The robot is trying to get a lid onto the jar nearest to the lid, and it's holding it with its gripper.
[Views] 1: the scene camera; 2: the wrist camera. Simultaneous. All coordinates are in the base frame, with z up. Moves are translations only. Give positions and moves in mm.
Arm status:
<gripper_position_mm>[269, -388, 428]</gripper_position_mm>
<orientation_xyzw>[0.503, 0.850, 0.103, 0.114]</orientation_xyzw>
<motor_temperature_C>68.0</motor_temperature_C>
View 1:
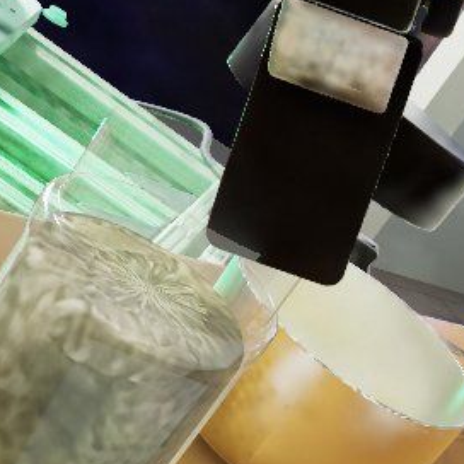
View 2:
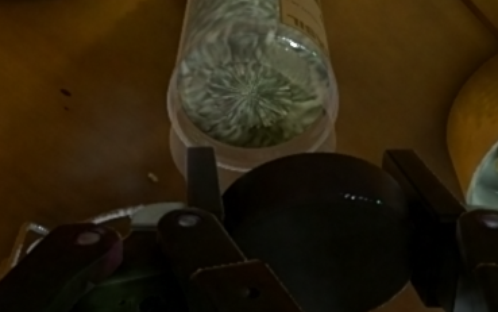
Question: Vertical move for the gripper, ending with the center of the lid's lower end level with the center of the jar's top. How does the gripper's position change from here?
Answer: [0, 0, -27]
